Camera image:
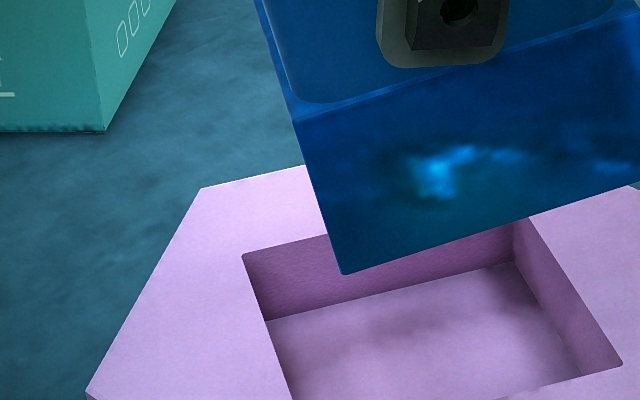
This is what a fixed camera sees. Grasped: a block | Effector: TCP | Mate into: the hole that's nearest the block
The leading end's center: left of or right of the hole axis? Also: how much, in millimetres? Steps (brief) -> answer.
Leading end at [459, 132], hole at [419, 306]
Gap along the axis ≈ 49.8 mm
Pushed straight in, it lands at [470, 314]
Its miss has a component of 49.6 px right
Scale that way ≈ 4.35 px/mm
Offset = 49.6 / 4.35 = 11.4 mm
=> 11.4 mm right
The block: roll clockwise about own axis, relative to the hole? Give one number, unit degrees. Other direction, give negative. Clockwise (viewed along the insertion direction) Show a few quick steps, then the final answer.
Across its leading end, its midline runs from [310, 180] to [607, 85]
Matched to the hole, that would run from [313, 186] to [603, 79]
So it's rolled about 4° clockwise
=> 4
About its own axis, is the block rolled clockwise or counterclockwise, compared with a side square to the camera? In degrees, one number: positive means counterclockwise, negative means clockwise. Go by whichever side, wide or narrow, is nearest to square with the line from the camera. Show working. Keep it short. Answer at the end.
Across its leading end, its midline runs from [310, 180] to [607, 85]
Square to the camera, that would run from [308, 168] to [613, 95]
So it's rolled about 7° counterclockwise
=> 7
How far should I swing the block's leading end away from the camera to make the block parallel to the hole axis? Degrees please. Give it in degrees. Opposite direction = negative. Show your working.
If it were straight, the block would be seen about 57° from end-on
It's seen about 53° from end-on
Its rear end leans 57 - 53 = 4° towards the camera, so its leading end points away from the camera
=> -4
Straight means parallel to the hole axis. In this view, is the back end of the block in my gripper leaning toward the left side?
Yes
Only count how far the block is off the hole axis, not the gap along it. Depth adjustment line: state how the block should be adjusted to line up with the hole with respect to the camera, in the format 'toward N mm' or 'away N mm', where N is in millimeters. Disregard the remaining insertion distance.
away 4.3 mm
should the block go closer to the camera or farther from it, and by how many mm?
farther from the camera, 4.3 mm
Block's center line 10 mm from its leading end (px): [450, 94]
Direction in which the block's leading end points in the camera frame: [0.24, 0.75, 0.61]
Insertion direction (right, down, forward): [0.10, 0.81, 0.58]
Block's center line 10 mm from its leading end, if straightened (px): [456, 92]
